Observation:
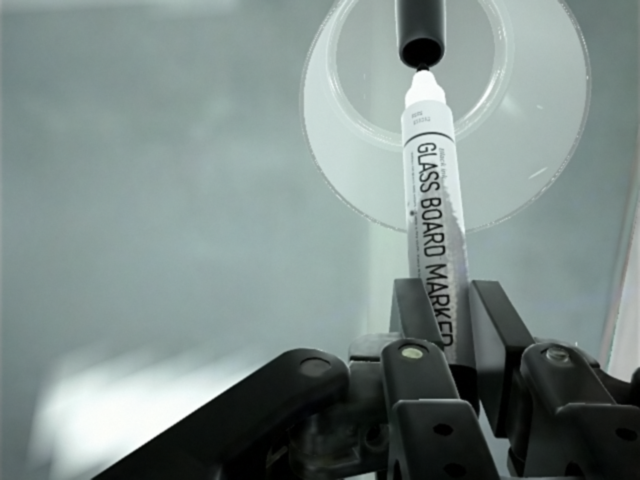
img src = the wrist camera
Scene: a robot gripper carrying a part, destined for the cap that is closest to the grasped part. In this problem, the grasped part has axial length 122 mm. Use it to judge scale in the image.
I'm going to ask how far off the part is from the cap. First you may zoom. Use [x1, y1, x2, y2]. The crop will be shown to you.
[340, 0, 510, 170]
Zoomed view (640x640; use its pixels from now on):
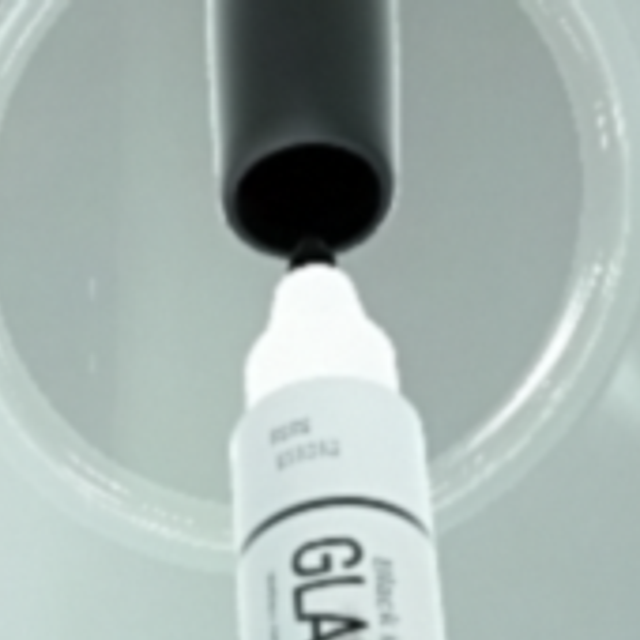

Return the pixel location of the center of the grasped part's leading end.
[310, 240]

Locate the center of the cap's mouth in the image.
[307, 199]

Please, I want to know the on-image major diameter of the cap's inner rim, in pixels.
149 px

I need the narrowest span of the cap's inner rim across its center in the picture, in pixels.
109 px

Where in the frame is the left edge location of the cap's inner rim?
[233, 205]

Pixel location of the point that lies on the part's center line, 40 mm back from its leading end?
[337, 590]

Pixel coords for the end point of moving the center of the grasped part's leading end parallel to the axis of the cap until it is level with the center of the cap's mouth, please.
[307, 164]

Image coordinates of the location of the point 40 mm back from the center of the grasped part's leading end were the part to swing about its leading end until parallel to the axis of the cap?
[322, 605]

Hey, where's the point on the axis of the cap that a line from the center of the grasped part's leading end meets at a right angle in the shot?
[310, 274]

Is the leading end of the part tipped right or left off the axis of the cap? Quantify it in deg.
Left, 2 deg

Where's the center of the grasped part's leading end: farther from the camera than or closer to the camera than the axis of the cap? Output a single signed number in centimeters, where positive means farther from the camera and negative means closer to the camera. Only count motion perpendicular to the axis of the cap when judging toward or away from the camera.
-0.42

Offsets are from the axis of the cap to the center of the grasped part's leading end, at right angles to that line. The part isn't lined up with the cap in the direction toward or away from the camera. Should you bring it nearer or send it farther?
Farther

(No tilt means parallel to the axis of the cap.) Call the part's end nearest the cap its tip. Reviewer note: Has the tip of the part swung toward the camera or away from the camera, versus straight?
The tip has swung 2° away from the camera.

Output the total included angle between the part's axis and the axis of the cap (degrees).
3 deg
